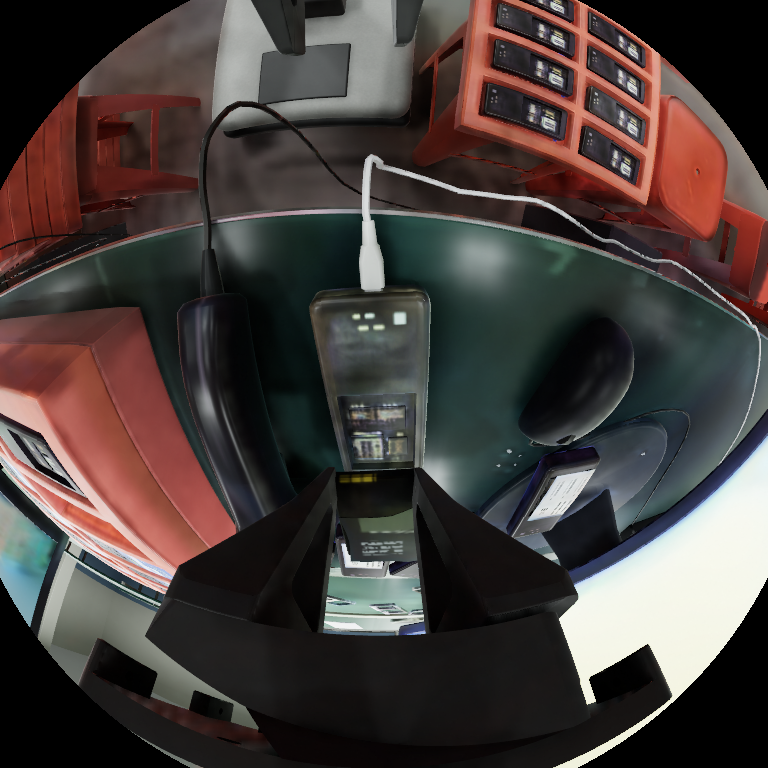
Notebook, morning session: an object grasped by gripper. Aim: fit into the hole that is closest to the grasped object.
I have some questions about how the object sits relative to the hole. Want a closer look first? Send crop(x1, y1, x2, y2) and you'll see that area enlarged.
crop(240, 330, 500, 590)
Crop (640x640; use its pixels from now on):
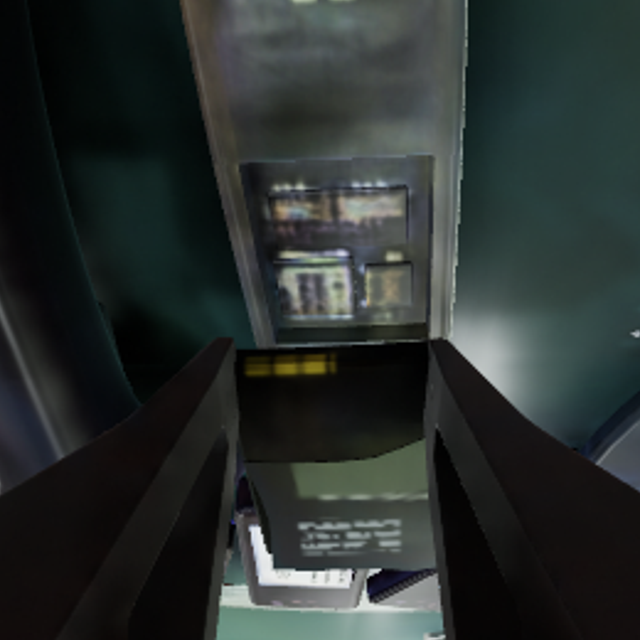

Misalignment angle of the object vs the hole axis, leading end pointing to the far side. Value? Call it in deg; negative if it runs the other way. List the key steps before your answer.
If it were straight, the object would be seen about 62° from end-on
It's seen about 48° from end-on
Its back end leans 62 - 48 = 14° to the near side, so its leading end points to the far side
Answer: 14

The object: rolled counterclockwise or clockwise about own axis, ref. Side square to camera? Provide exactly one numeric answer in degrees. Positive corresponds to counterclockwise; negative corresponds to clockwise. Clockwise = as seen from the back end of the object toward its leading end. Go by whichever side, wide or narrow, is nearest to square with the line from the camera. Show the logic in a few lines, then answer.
Across its leading end, its midline runs from [248, 454] to [433, 447]
Square to the camera, that would run from [247, 449] to [432, 452]
So it's rolled about 5° counterclockwise
Answer: 5

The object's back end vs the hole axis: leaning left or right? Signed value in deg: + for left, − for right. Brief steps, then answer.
Leading end at [340, 452]
10 mm back along its center line: [339, 493]
If it were straight, that would be at [340, 500]
The difference has a component of 0.2 px left
At about 5.75 px/mm, that's 0.2 / 5.75 = 0.0 mm
Its back end leans asin(0.0 / 10) = 0° that way
Answer: 0

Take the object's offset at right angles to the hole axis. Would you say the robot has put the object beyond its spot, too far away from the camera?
Yes

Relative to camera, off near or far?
Far

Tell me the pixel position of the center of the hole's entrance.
[344, 262]

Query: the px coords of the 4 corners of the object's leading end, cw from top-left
[224, 346], [433, 337], [432, 529], [268, 536]

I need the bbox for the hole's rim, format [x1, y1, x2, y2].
[236, 154, 435, 344]

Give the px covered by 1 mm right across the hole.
4.8

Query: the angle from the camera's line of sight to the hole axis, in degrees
47°

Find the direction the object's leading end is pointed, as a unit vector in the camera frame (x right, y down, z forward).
[-0.01, -0.38, 0.92]

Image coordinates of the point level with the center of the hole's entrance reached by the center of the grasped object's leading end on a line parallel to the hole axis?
[341, 292]

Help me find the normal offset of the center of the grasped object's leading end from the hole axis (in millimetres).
9.7 mm
